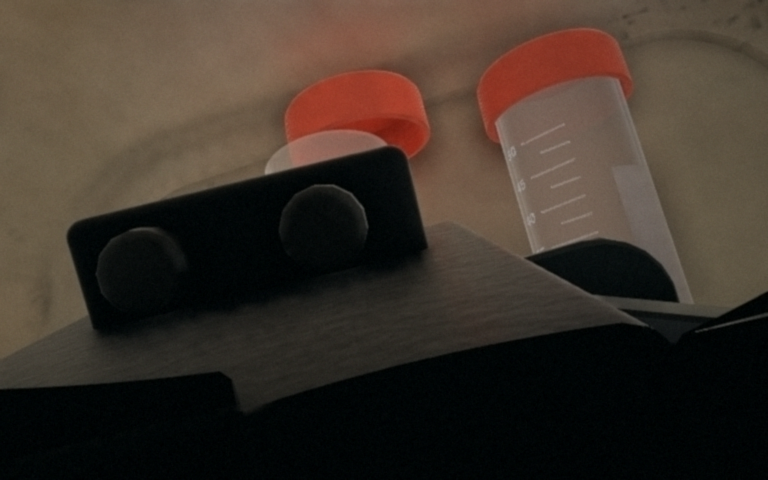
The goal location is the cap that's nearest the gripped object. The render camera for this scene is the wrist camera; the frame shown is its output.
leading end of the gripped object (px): (328, 166)
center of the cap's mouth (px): (361, 149)
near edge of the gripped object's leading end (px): (319, 132)
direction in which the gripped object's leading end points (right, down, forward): [-0.21, -0.90, 0.38]
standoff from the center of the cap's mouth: 5.1 mm
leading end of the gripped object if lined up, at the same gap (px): (365, 168)
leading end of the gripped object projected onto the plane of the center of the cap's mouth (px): (325, 147)
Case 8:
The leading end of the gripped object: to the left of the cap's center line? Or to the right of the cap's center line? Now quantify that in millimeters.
8.5 mm left
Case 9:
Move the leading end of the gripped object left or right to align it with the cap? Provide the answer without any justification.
right
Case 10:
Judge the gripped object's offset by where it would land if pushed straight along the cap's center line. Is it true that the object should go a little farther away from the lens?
Yes
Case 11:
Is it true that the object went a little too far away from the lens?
No
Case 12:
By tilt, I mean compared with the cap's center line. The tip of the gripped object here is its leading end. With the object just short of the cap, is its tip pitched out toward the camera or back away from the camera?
Back away from the camera
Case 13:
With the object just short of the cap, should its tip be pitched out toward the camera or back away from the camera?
Out toward the camera
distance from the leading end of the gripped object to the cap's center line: 10.3 mm
